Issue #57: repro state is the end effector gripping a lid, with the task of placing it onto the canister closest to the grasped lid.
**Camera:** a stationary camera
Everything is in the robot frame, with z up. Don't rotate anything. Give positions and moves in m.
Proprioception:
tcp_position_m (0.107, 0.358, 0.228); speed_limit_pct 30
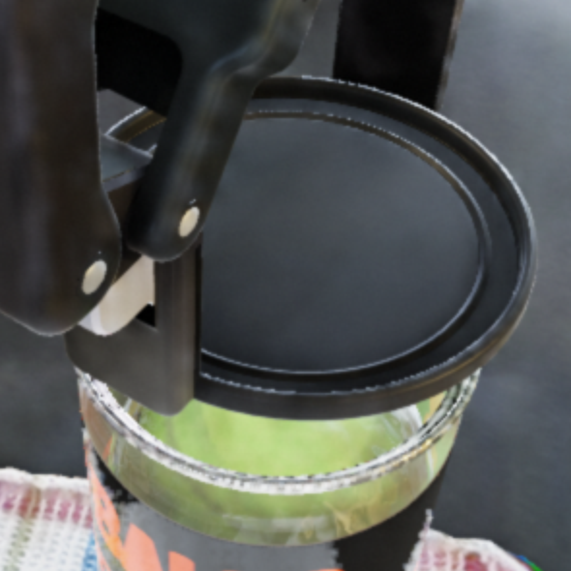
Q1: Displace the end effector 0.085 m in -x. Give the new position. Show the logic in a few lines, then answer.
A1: Now at (0.107, 0.358, 0.228)
Move by (-0.085, 0.000, 0.000)
x: 0.107 - 0.085 = 0.022
y: 0.358 + 0.000 = 0.358
z: 0.228 + 0.000 = 0.228
Answer: (0.022, 0.358, 0.228)
